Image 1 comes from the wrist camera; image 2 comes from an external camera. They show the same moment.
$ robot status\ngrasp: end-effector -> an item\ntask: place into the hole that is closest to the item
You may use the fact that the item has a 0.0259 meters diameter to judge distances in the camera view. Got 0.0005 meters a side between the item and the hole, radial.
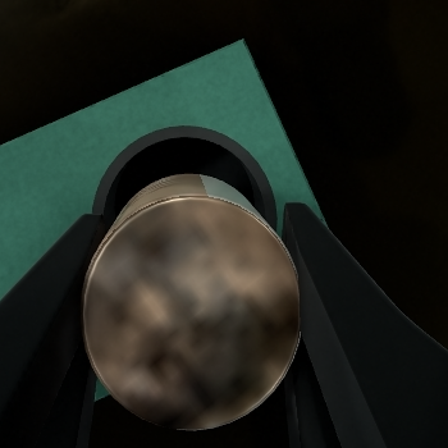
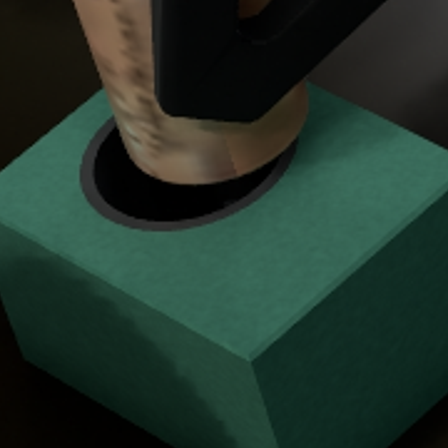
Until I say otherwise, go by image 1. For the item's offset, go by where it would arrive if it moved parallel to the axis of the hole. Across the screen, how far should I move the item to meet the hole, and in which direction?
0.7 mm to the left

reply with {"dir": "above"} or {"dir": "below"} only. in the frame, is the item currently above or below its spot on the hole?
{"dir": "below"}

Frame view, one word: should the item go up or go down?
up
